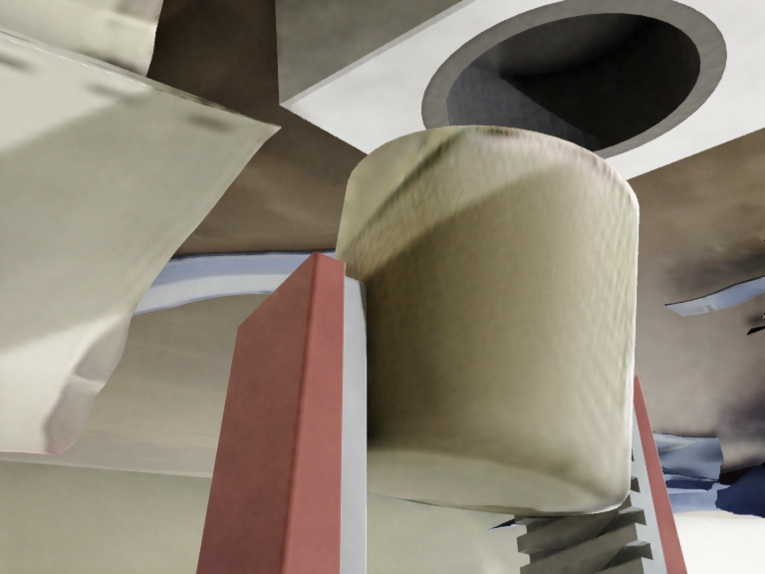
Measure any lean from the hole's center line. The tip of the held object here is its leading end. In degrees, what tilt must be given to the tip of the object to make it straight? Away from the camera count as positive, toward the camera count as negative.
-4°

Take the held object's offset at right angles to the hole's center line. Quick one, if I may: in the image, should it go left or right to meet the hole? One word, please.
right

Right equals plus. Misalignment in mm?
-13.4 mm

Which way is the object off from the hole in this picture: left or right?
left

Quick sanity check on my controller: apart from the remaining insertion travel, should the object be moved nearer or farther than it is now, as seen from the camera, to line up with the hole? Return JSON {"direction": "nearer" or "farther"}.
{"direction": "farther"}

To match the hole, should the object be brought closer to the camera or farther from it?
Farther

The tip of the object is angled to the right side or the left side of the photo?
It is angled to the right side.

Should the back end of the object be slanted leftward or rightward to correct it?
It should be slanted rightward.

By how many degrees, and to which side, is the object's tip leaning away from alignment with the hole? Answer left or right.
12 degrees, right
